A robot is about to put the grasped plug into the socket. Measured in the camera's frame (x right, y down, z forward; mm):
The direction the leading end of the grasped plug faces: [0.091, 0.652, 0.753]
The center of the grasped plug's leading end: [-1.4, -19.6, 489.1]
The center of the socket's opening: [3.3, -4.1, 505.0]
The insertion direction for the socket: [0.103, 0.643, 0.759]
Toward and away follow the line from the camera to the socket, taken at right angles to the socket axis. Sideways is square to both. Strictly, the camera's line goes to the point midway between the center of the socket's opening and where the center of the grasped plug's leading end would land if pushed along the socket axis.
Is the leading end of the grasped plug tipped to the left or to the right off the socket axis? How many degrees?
0.7° left

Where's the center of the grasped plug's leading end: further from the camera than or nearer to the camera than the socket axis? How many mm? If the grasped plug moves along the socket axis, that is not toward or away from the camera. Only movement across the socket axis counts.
1.8 mm further

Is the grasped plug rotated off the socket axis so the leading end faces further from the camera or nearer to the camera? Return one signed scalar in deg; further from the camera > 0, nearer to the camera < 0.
-0.6

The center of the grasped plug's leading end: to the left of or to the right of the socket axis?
Left
